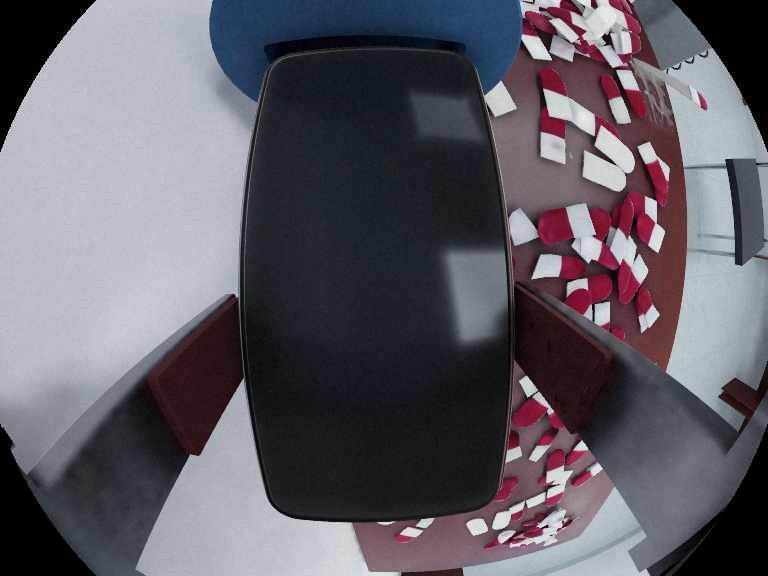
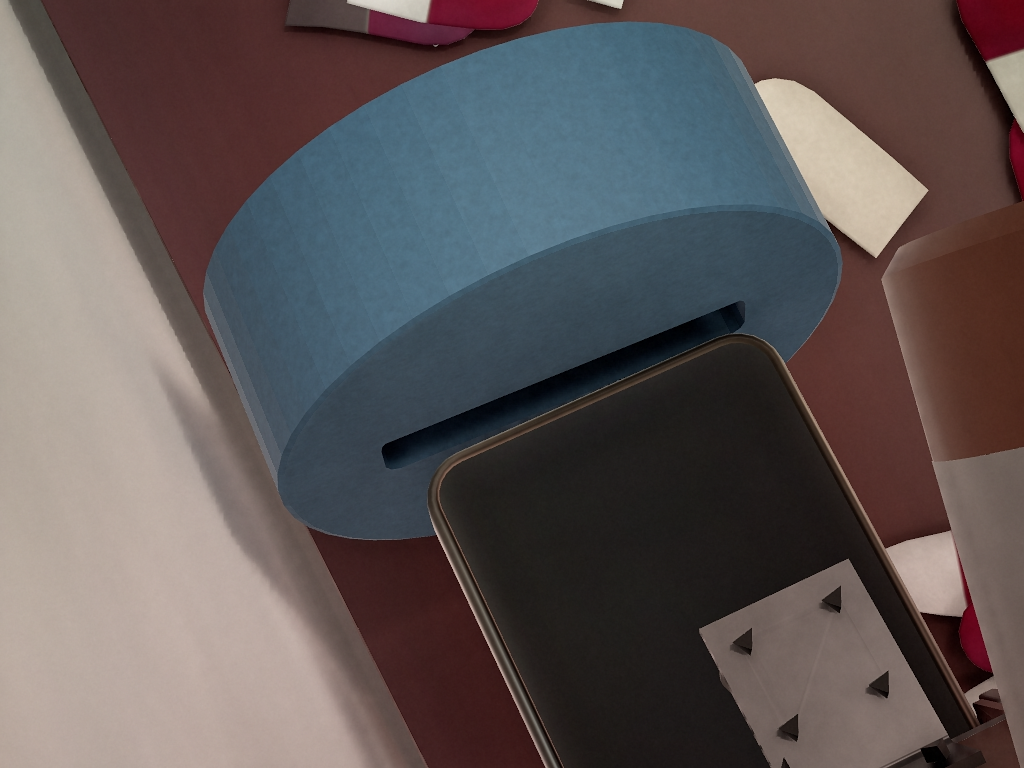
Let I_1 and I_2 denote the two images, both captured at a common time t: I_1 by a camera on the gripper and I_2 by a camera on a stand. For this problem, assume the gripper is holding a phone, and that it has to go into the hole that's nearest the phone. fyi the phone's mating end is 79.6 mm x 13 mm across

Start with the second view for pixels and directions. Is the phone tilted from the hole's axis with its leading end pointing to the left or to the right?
Left
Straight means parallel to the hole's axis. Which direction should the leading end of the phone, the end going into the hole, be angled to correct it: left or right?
right
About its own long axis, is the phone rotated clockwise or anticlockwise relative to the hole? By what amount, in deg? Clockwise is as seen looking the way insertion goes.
0.5° anticlockwise
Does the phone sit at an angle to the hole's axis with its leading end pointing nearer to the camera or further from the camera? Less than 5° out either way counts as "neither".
neither
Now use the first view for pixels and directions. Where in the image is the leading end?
[370, 55]
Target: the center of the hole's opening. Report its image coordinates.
[364, 48]
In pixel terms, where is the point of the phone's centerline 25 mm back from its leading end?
[371, 98]
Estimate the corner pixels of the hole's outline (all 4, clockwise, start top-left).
[262, 45], [467, 44], [458, 68], [271, 69]
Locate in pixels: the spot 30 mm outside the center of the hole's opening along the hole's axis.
[361, 97]
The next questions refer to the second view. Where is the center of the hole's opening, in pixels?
[565, 386]
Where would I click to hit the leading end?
[587, 402]
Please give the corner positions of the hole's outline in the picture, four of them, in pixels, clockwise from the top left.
[379, 446], [745, 298], [744, 328], [387, 473]
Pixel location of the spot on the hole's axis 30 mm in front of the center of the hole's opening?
[622, 509]
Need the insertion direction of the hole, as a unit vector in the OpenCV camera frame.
[-0.38, -0.84, 0.39]
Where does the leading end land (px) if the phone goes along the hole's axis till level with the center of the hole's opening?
[577, 380]
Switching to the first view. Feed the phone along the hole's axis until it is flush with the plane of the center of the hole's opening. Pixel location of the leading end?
[370, 47]
